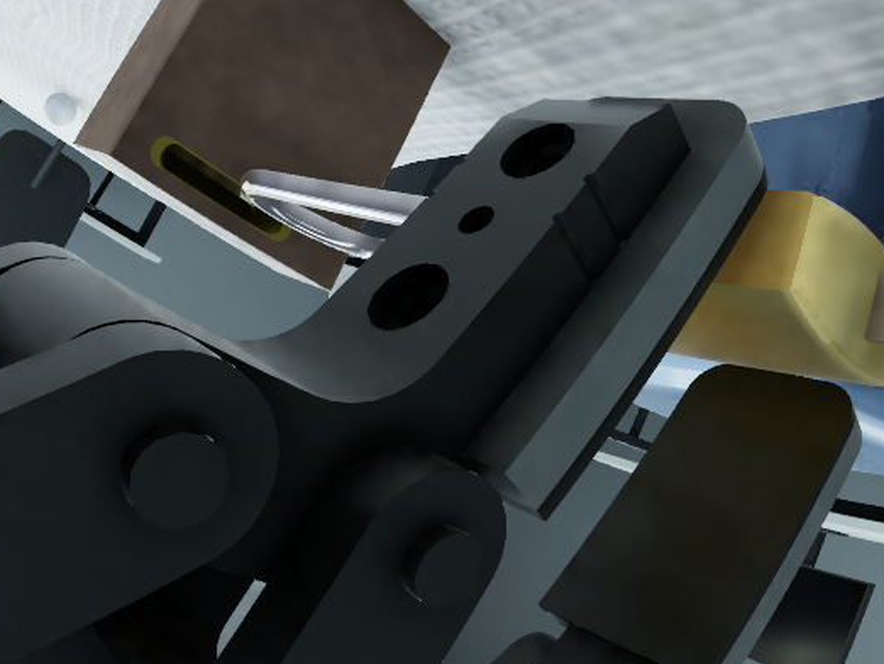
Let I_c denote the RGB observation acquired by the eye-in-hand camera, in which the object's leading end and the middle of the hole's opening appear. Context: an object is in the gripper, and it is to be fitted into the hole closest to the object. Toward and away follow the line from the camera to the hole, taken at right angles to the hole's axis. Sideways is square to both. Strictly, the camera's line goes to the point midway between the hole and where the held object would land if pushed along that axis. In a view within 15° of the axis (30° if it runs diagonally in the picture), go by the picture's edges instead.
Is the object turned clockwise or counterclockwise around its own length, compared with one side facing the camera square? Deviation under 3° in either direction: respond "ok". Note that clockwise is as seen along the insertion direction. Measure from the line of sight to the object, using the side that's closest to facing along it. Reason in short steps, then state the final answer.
Across its leading end, its midline runs from (271, 217) to (280, 197)
Square to the camera, that would run from (273, 218) to (278, 196)
So it's rolled about 15° clockwise
Answer: clockwise
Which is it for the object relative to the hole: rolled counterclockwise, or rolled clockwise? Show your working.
Across its leading end, its midline runs from (271, 217) to (280, 197)
Matched to the hole, that would run from (270, 217) to (280, 197)
So it's rolled about 2° counterclockwise
Answer: counterclockwise
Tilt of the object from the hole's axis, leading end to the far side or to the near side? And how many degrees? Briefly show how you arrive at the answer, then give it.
If it were straight, the object would be seen about 31° from end-on
It's seen about 32° from end-on
Its rear end leans 32 - 31 = 1° to the far side, so its leading end points to the near side
Answer: near side, 1°
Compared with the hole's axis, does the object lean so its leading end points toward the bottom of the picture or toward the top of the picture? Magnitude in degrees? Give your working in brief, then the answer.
Leading end at (275, 207)
50 mm back along its center line: (474, 250)
If it were straight, that would be at (466, 255)
The difference has a component of 6.4 px toward the top of the picture
At about 7.42 px/mm, that's 6.4 / 7.42 = 0.9 mm
Its rear end leans asin(0.9 / 50) = 1° that way, so its leading end points toward the bottom of the picture
Answer: down, 1°
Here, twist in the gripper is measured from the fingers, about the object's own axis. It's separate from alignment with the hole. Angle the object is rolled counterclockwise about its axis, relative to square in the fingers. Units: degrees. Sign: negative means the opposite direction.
+21
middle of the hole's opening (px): (224, 191)
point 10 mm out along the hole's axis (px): (248, 198)
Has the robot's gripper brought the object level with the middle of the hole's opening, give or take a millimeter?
no
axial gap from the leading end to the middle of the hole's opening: 20.5 mm
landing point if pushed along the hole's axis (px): (223, 192)
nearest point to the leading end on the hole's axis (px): (276, 206)
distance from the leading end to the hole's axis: 0.3 mm
